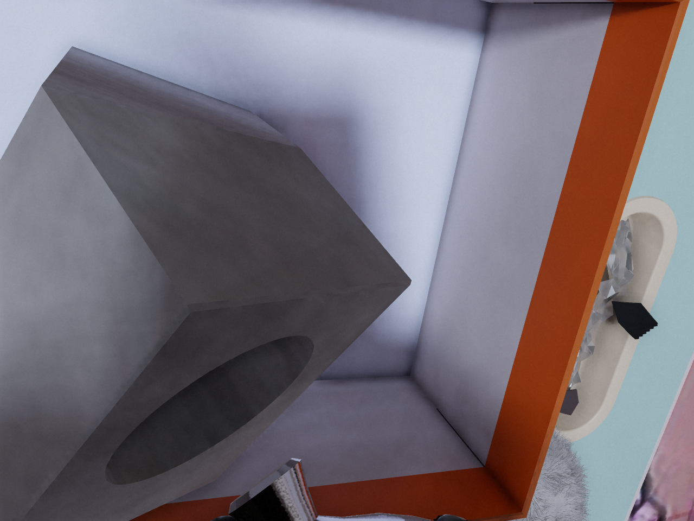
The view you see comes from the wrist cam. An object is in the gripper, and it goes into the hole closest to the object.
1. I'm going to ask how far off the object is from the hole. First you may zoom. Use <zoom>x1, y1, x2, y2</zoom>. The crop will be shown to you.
<zoom>30, 131, 420, 521</zoom>
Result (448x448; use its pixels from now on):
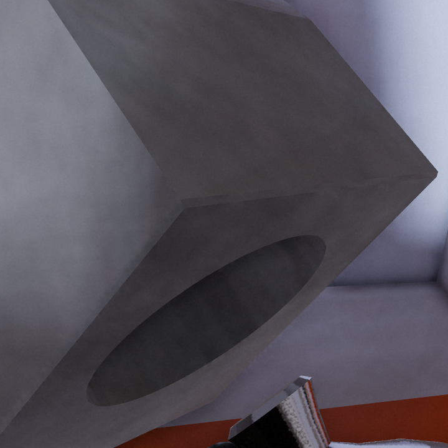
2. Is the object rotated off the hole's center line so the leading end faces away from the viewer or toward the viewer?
toward
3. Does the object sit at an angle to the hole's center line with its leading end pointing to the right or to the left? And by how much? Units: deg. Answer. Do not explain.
0 degrees
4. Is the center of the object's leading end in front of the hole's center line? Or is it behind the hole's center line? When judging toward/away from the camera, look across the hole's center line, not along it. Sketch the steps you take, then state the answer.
Leading end at (266, 401), hole at (216, 321)
Gap along the axis ≈ 12.2 mm
Pushed straight in, it lands at (217, 325)
Its miss has a component of 4.0 px away from the viewer
Scale that way ≈ 1.97 px/mm
Offset = 4.0 / 1.97 = 2.0 mm
Final answer: behind
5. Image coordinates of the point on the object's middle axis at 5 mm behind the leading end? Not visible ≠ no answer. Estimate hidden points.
(287, 434)
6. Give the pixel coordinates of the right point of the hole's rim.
(326, 246)
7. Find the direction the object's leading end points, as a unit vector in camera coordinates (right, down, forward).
[-0.58, -0.80, 0.18]
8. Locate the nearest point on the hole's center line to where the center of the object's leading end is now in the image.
(265, 398)
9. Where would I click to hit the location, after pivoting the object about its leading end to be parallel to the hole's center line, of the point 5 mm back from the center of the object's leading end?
(287, 434)
